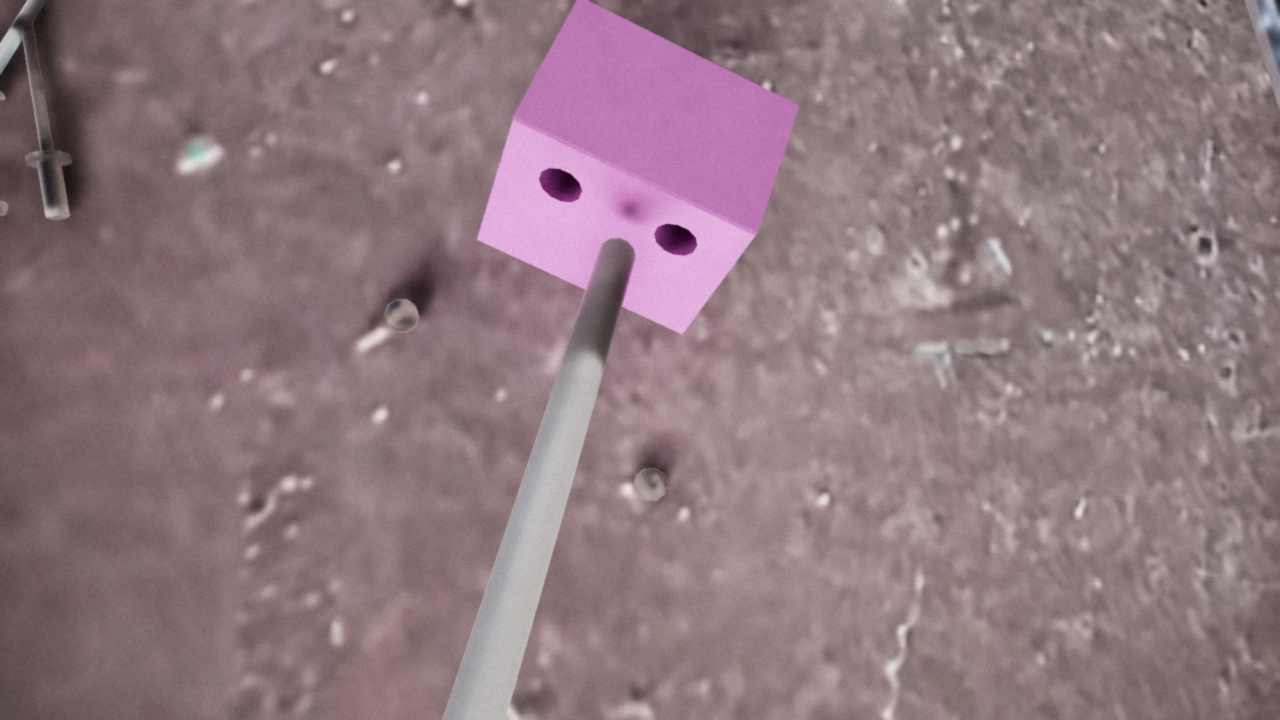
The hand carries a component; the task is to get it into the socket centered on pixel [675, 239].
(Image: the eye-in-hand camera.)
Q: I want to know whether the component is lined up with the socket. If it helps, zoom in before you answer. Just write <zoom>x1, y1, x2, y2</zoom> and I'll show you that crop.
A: <zoom>430, 130, 820, 520</zoom>
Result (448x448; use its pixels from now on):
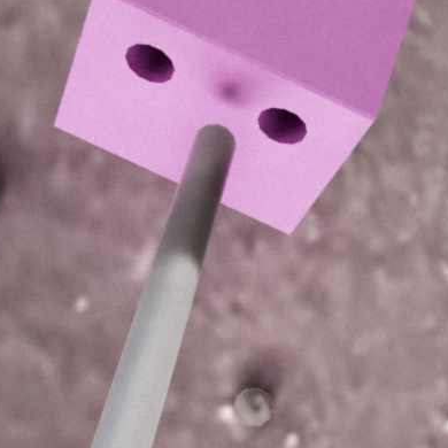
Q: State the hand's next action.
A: Swing the component's rear end 4° left and 11° to the far side, pivoting on its leading end. Shift the component 7.1 mm right and 1.6 mm to the far side. Then slide it straight in.
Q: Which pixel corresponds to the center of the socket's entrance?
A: x=282, y=126
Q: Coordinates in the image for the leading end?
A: x=217, y=134
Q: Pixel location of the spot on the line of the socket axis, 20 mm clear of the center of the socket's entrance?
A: x=234, y=250
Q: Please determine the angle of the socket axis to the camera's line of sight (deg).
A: 52°
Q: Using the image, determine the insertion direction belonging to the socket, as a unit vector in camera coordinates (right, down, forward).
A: [0.30, -0.80, 0.51]
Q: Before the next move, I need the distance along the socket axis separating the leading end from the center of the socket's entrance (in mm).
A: 6.3 mm
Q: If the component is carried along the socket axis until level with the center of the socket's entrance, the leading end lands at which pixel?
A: x=233, y=97
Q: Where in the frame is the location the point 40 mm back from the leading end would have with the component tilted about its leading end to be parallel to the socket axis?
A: x=98, y=416
